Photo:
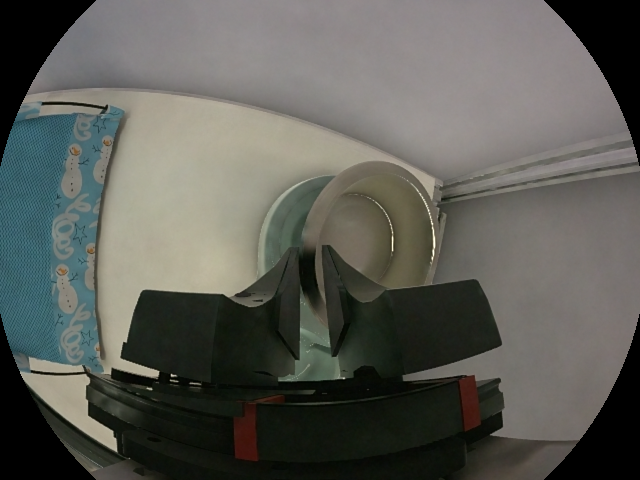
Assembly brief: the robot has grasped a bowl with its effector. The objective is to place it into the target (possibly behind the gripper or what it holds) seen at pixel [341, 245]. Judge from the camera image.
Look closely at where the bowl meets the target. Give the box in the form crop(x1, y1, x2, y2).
crop(220, 140, 450, 370)
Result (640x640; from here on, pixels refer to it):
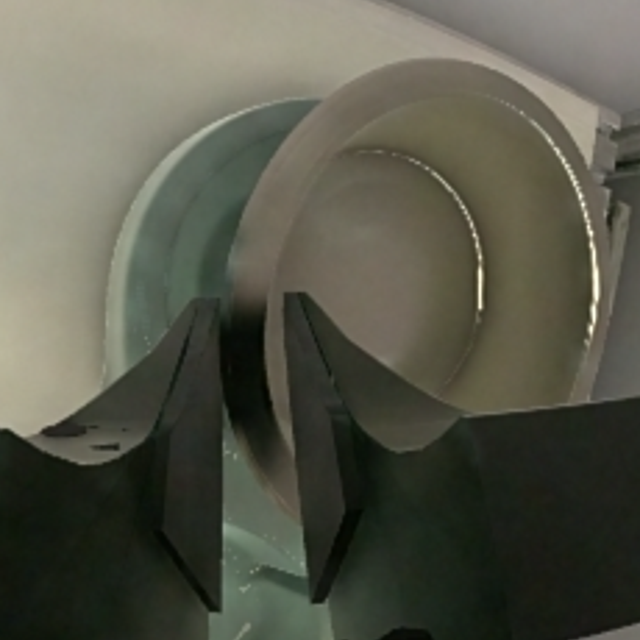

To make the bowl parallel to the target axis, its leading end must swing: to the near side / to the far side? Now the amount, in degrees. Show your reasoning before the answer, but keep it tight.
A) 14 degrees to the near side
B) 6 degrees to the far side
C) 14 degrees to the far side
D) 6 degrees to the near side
If it were straight, the bowl would be seen about 21° from end-on
It's seen about 35° from end-on
Its rear end leans 35 - 21 = 14° to the far side, so its leading end points to the near side
So: C

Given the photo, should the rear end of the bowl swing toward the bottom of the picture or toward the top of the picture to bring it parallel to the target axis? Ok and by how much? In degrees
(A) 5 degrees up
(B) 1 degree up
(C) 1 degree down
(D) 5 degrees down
A
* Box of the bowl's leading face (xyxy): [233, 145, 481, 441]
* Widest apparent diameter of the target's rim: 338 px
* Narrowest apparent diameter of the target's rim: 319 px
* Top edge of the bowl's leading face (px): (393,148)
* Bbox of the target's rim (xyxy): [165, 124, 486, 461]
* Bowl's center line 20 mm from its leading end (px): (412,306)
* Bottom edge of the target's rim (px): (319,462)
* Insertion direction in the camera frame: [-0.22, -0.01, 0.98]

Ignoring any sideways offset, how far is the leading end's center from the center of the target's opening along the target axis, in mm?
Can't tell exactly from this far: about 13 to 36 mm. A closer look would help.
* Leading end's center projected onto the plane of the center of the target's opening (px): (340,294)
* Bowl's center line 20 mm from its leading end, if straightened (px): (398,299)
